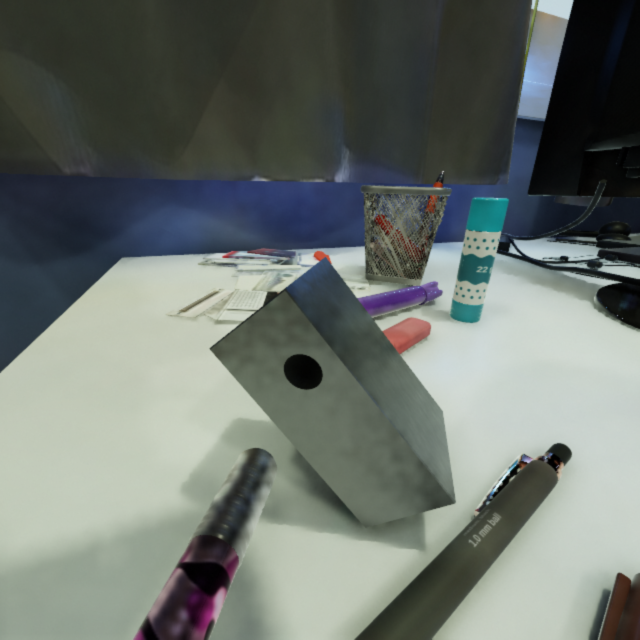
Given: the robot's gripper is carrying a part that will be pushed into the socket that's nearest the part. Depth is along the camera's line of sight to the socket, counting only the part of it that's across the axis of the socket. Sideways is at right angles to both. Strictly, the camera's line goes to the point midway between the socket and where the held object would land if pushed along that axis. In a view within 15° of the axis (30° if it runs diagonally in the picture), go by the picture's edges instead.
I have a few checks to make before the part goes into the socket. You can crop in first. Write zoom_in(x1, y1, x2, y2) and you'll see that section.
zoom_in(60, 300, 390, 630)
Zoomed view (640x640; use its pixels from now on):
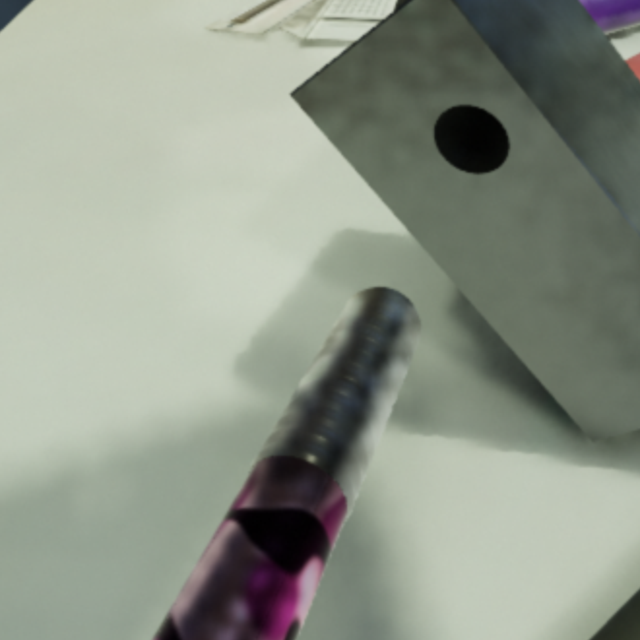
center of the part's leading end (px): (386, 315)
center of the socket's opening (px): (471, 140)
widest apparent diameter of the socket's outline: 79 px
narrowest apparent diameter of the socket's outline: 64 px
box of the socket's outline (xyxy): [434, 105, 509, 173]
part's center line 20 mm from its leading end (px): (286, 516)
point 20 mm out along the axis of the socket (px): (419, 227)
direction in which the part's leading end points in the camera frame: [0.17, -0.28, 0.94]
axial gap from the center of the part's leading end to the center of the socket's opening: 31.6 mm
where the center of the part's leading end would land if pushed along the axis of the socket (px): (478, 150)
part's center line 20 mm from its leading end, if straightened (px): (266, 529)
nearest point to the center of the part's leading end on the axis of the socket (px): (375, 301)
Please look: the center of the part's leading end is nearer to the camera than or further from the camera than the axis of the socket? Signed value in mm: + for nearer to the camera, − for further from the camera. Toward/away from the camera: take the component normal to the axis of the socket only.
-1.0
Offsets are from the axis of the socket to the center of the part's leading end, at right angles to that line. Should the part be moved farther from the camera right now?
No
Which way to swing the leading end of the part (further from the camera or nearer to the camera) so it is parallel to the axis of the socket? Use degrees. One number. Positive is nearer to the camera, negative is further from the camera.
8
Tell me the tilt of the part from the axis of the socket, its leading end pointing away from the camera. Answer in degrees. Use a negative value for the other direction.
8
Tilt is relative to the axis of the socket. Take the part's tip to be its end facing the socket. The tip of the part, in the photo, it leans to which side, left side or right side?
left
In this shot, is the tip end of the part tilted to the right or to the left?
It's tilted to the left.
